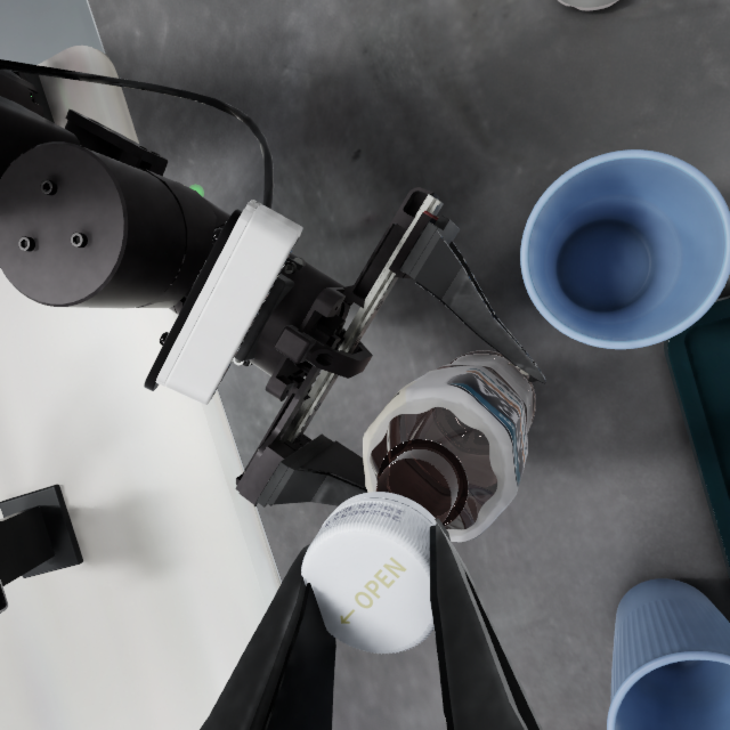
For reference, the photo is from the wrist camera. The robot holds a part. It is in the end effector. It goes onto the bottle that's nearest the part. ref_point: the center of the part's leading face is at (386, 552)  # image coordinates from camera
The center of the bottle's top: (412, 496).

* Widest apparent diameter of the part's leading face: 136 px
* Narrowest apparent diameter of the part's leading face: 114 px
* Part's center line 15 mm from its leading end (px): (368, 592)
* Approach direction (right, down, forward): [0.29, -0.09, 0.95]
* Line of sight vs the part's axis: 34.0°
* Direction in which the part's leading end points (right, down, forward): [0.27, -0.24, 0.93]
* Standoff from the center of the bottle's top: 55.4 mm
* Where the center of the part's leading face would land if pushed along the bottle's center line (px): (432, 484)
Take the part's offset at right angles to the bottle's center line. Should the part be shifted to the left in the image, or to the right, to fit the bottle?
It should be shifted to the left.
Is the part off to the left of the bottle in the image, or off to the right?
It's off to the right.
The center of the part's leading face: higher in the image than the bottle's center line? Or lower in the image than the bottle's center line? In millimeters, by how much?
Higher, 4.6 mm
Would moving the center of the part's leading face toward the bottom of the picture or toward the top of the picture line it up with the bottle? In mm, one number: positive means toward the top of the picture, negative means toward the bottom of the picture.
-4.6
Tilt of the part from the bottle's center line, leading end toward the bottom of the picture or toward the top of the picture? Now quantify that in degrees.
Up, 8.6°
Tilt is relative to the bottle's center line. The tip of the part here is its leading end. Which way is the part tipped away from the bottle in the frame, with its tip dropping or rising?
rising
